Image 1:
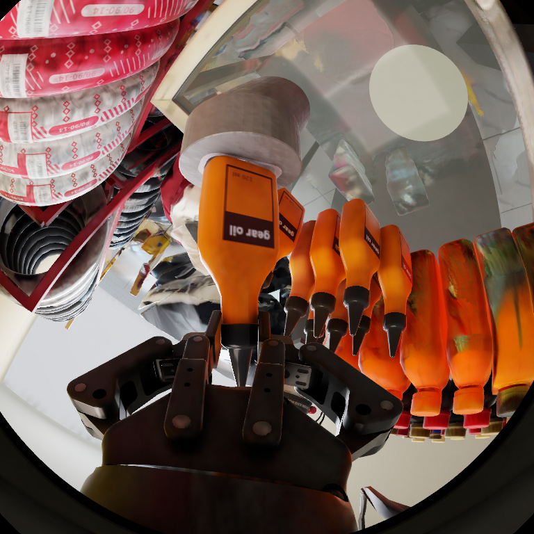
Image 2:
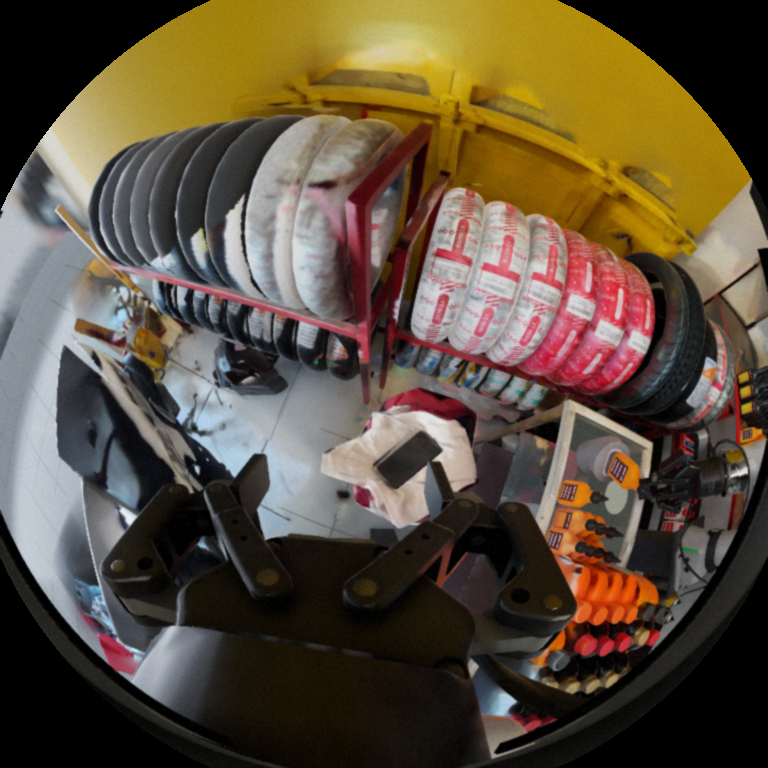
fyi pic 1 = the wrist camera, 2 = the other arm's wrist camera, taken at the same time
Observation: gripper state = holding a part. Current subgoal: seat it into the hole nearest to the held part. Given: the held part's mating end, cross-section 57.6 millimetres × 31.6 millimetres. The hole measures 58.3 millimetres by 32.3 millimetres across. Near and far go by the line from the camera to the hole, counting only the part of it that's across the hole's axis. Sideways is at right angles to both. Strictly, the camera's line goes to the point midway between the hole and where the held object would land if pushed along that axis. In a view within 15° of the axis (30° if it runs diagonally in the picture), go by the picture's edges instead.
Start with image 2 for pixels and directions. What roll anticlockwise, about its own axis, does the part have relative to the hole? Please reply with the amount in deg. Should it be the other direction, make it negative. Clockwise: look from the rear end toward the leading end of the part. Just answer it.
-7
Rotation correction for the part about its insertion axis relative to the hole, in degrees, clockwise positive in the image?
-7
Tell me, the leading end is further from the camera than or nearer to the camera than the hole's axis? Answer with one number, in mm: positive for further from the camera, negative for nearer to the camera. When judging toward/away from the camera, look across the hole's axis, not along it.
+4
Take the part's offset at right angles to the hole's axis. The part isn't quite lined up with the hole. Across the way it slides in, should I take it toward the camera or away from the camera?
toward
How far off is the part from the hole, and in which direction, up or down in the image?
5 mm up
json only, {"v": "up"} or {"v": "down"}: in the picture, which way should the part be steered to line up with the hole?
{"v": "down"}
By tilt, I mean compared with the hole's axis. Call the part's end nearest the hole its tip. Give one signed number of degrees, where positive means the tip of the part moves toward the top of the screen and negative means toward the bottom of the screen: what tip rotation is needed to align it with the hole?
3
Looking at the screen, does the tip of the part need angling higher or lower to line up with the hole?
Higher
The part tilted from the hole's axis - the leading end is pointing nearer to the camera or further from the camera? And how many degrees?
3 degrees nearer
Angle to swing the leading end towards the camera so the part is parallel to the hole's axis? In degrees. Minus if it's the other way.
-3
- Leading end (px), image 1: [240, 171]
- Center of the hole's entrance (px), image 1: [240, 170]
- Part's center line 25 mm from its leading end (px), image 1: [239, 198]
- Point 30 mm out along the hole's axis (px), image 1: [238, 203]
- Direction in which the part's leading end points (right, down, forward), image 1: [-0.02, -0.97, 0.23]
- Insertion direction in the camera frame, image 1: [0.00, -0.99, 0.15]
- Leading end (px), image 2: [615, 463]
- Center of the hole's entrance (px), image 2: [612, 463]
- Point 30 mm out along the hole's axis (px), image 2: [617, 469]
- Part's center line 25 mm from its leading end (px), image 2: [620, 468]
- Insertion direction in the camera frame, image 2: [0.28, -0.20, 0.94]
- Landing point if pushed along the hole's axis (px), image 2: [614, 462]
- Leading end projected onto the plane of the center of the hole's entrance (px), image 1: [240, 166]
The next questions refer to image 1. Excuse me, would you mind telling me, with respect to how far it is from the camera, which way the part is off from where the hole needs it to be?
Too near the camera
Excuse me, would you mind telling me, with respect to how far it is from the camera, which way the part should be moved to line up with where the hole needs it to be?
Farther from the camera
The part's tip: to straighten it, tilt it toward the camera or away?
Toward, by 5°.
